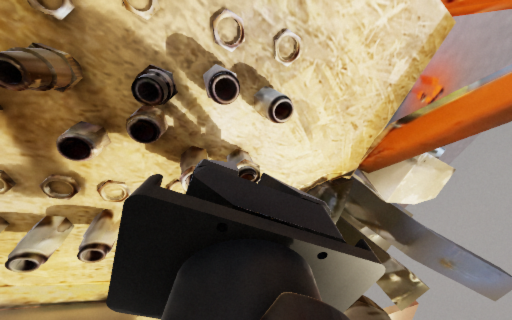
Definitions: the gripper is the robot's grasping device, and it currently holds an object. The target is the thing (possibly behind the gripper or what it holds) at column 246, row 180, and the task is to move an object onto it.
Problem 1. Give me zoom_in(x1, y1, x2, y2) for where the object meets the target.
zoom_in(190, 110, 290, 210)
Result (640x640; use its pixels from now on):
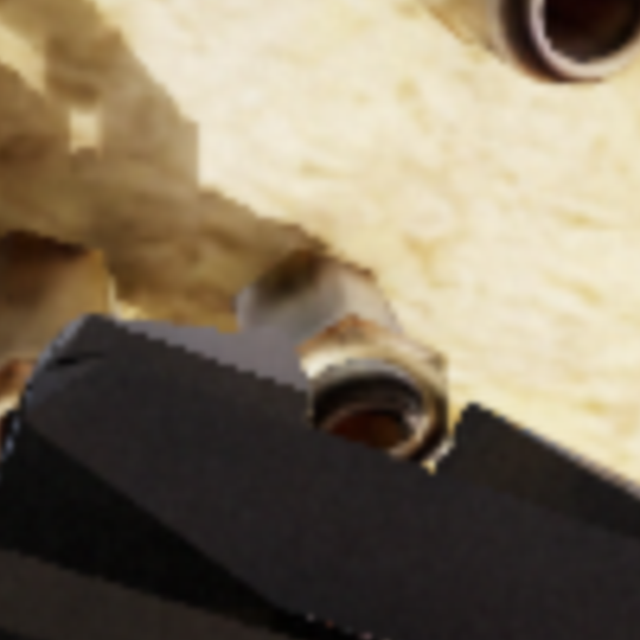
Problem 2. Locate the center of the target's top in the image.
(362, 453)
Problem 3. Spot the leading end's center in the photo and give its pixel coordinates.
(361, 401)
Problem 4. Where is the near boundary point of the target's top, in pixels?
(340, 401)
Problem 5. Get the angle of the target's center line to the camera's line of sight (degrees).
38
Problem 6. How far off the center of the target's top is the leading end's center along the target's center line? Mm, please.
3.8 mm
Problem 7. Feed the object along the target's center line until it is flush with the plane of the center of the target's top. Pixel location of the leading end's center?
(356, 387)
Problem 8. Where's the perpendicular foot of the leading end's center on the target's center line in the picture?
(368, 467)
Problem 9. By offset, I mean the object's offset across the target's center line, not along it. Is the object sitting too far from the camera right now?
No
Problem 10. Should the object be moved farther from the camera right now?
Yes
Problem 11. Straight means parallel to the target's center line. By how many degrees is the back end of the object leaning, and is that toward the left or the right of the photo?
14°, toward the left.
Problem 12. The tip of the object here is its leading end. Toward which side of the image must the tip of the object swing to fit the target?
Left
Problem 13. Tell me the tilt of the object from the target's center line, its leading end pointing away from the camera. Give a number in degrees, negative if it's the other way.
6
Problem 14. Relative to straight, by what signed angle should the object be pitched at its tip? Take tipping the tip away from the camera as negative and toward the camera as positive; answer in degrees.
+6°
